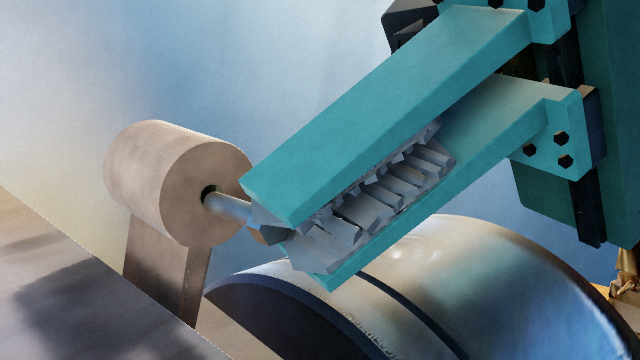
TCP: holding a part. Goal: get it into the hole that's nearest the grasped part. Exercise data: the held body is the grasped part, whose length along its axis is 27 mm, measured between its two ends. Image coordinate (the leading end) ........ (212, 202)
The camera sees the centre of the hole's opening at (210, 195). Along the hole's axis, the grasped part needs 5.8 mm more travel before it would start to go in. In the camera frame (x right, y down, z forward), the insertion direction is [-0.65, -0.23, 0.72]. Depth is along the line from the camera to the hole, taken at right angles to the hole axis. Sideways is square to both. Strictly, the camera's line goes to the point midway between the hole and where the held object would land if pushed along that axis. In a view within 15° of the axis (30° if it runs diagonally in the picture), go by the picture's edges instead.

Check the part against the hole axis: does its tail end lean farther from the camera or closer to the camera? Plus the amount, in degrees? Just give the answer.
farther, 2 deg
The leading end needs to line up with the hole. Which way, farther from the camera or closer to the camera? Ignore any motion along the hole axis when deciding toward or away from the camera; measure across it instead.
farther
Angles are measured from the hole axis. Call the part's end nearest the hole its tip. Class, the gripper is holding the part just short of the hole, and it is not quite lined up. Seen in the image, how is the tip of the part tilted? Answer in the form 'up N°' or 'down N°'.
down 4°
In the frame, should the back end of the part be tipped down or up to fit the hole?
down
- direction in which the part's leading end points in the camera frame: [-0.70, -0.17, 0.69]
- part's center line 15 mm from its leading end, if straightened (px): (243, 217)
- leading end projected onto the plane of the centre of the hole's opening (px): (202, 196)
